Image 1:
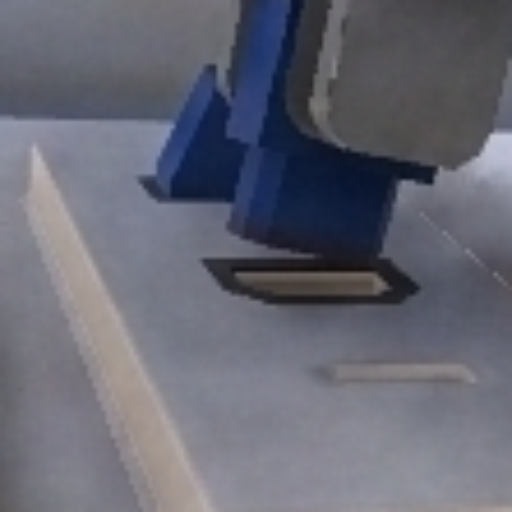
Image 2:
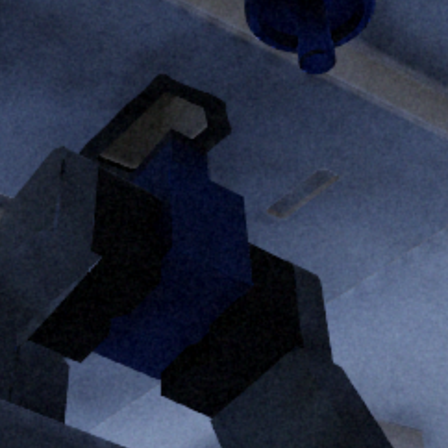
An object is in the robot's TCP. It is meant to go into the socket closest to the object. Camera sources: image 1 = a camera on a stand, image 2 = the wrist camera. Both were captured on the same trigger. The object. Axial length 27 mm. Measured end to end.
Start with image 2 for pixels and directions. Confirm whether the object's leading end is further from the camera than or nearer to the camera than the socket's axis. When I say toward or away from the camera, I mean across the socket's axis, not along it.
Further
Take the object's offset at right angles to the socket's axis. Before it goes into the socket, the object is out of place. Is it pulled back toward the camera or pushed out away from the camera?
Pushed out
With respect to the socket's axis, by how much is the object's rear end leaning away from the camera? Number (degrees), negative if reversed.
-13
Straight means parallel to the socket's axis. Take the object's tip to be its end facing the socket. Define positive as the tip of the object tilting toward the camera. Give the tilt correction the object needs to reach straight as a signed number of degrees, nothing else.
13
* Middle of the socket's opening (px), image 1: (316, 280)
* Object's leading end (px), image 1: (304, 250)
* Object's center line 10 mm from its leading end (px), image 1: (326, 163)
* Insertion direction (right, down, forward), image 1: [-0.09, 0.93, 0.35]
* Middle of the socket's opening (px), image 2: (158, 138)
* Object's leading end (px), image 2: (161, 177)
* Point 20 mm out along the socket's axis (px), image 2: (159, 256)
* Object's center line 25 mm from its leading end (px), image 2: (163, 306)
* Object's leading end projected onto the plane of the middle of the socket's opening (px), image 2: (161, 153)
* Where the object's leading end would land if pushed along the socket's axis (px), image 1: (300, 287)
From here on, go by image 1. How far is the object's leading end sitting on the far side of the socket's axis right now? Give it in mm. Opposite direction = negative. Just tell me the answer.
-3.1
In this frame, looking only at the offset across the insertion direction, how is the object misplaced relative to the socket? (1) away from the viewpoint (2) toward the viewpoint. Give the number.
2
